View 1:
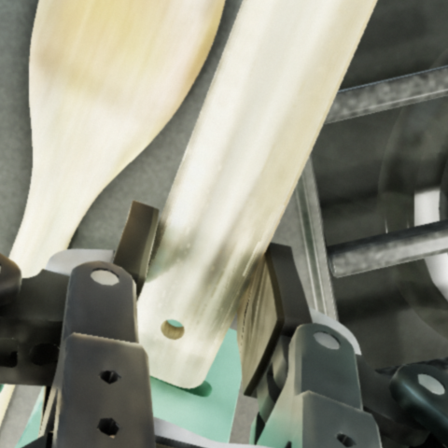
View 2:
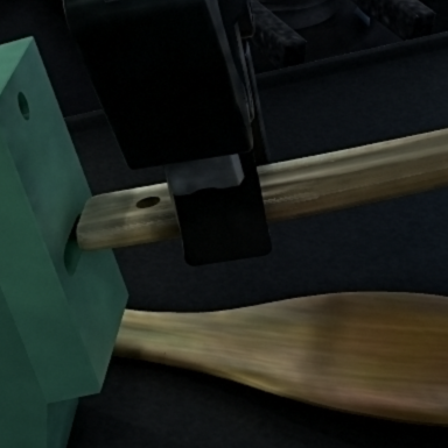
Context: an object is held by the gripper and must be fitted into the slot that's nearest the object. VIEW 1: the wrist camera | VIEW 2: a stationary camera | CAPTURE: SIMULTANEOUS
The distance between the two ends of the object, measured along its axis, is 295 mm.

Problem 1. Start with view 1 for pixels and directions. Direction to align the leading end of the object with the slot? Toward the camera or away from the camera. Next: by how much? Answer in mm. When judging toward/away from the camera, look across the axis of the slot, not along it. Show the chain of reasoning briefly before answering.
View 1: leading end at (155, 370), slot at (167, 373)
View 2: leading end at (83, 224), slot at (75, 243)
Let g be the gap along the axis, d the offset away from view 1's camera, and s the offset to the right in view 1
s ≈ -3.3 mm
In view 1 it looks -0.5 mm out along the axis: 0.71 g + 0.7 d + 0.01 s = -0.5
In view 2 it looks -4.4 mm across the axis (down is positive): 0.93 d + 0.36 s = -4.4
Solving: g = 2.7 mm, d = -3.5 mm
=> away, 3.5 mm
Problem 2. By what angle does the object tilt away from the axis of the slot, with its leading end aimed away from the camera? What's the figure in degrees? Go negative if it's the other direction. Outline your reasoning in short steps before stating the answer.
If it were straight, the object would be seen about 45° from end-on
It's seen about 46° from end-on
Its rear end leans 46 - 45 = 1° away from the camera, so its leading end points toward the camera
=> -1
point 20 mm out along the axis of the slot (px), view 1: (188, 325)
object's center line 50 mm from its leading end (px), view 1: (214, 226)
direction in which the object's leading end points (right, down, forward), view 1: [-0.30, 0.77, 0.56]
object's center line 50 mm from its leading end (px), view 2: (274, 181)
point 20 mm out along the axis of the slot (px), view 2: (150, 226)
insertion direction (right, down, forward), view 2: [-0.92, 0.24, 0.32]
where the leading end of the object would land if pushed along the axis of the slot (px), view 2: (74, 226)
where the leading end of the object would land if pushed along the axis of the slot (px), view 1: (153, 376)
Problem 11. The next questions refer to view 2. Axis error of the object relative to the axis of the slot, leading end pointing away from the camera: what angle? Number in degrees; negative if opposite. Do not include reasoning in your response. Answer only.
-1
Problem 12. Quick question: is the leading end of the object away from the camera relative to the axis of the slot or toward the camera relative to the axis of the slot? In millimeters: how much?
away, 1.9 mm
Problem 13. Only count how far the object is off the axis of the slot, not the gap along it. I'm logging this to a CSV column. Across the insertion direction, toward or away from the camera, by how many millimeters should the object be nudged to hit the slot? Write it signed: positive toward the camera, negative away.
1.9
